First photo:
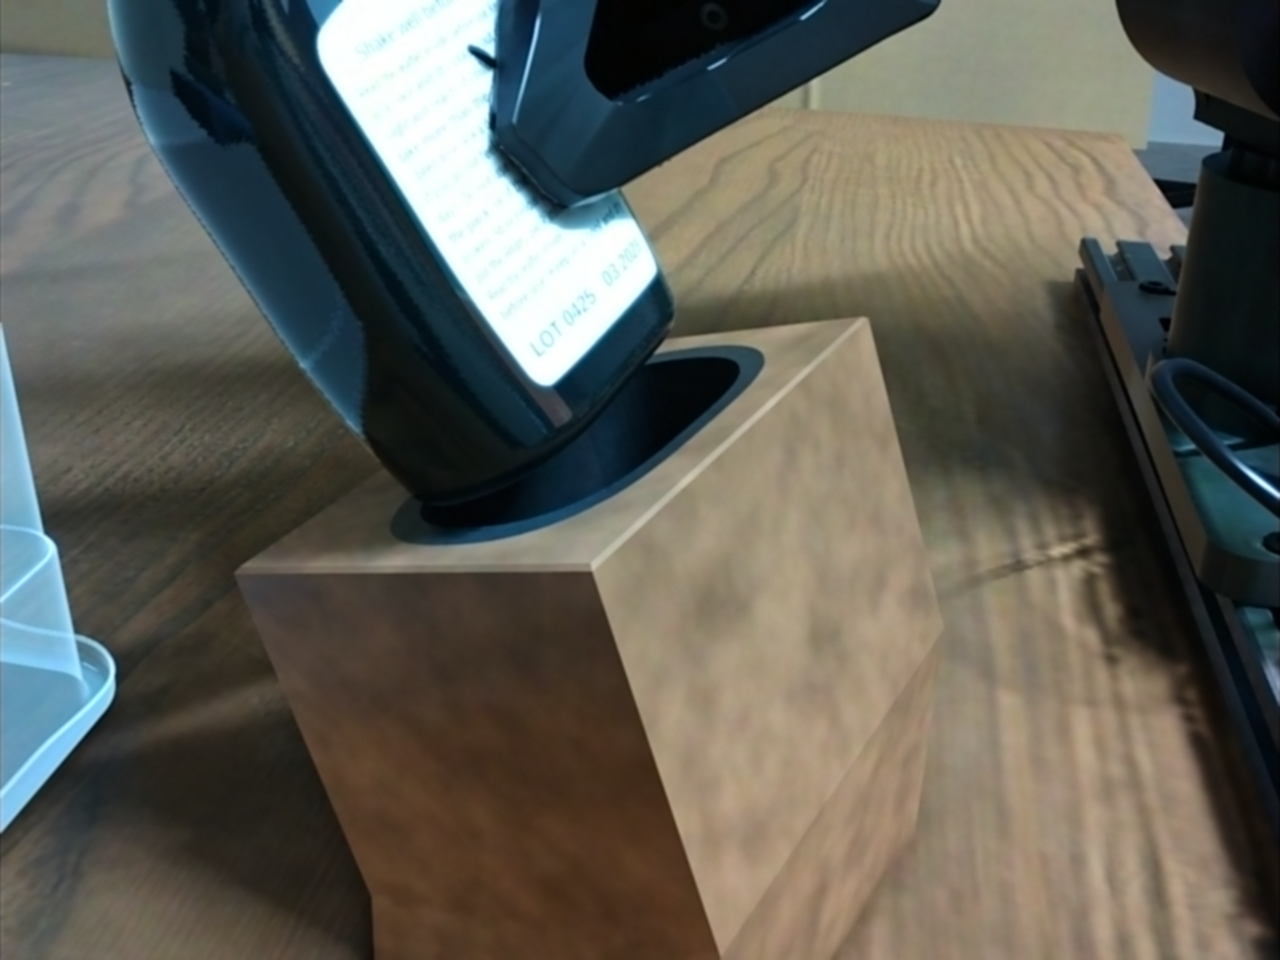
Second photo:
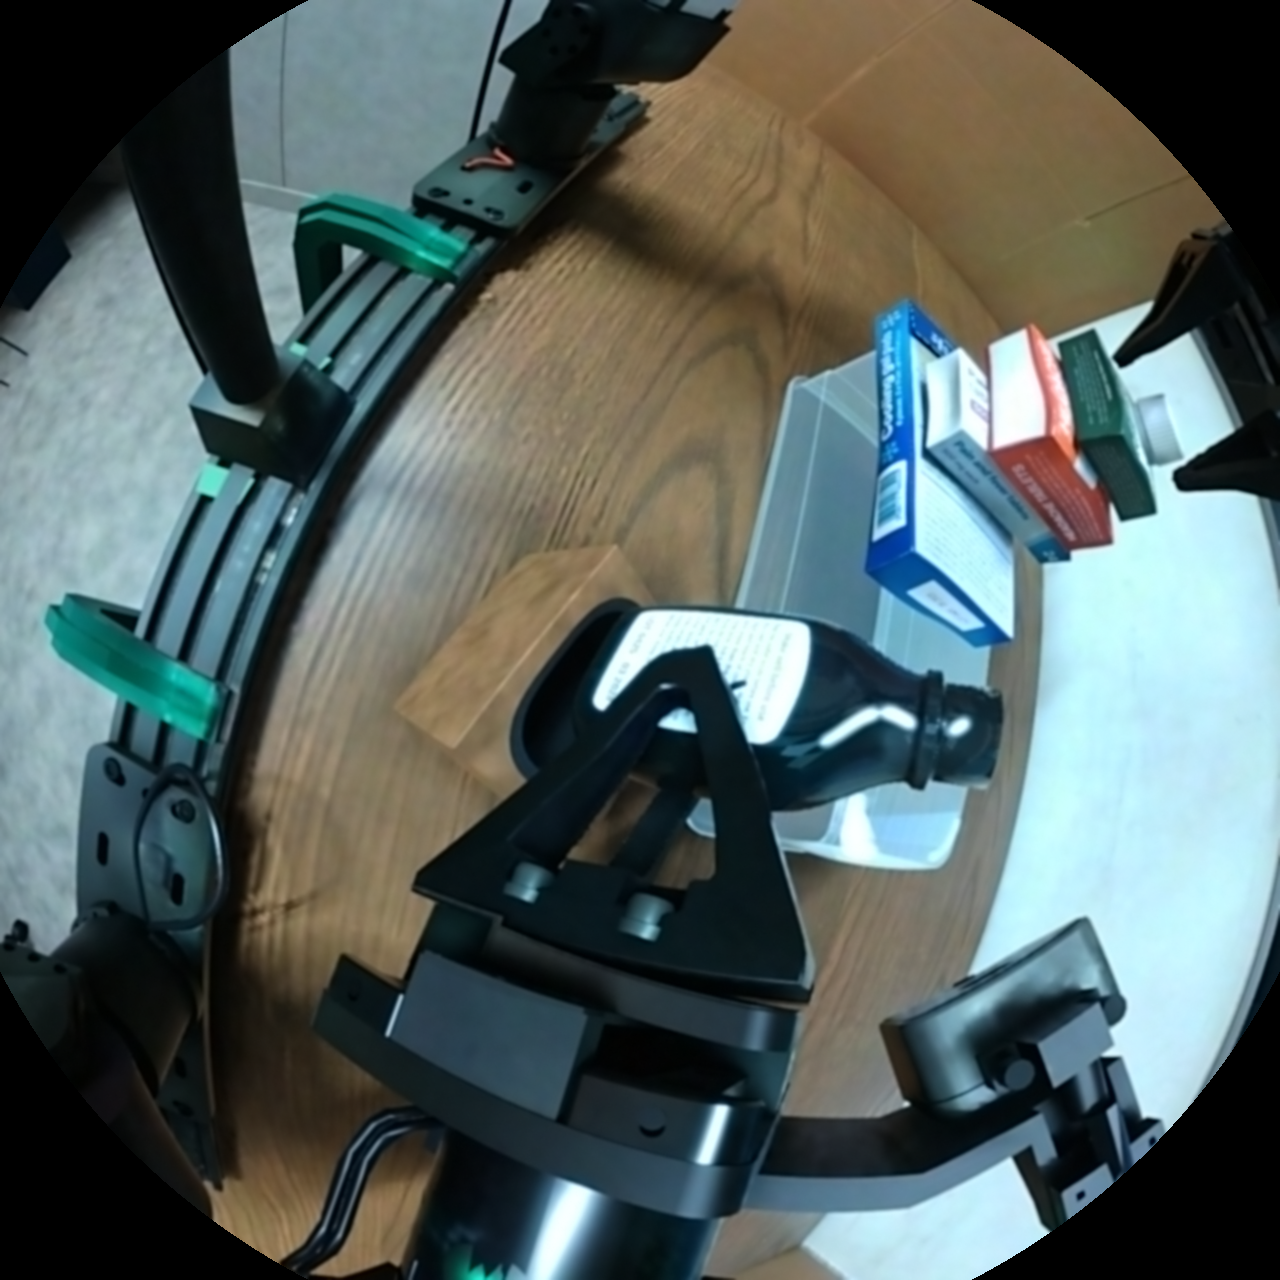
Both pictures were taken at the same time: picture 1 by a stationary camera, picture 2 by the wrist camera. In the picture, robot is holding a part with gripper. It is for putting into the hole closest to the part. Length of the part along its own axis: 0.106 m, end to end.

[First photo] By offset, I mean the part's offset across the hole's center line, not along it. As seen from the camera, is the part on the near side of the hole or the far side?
near
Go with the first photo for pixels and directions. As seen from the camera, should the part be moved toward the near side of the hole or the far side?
far
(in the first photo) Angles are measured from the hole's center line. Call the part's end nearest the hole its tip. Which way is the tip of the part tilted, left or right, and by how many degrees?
Right, 15 degrees
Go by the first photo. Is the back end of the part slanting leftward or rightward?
It slants leftward.
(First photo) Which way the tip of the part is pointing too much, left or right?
It points too much to the right.
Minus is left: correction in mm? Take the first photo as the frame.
2.6 mm
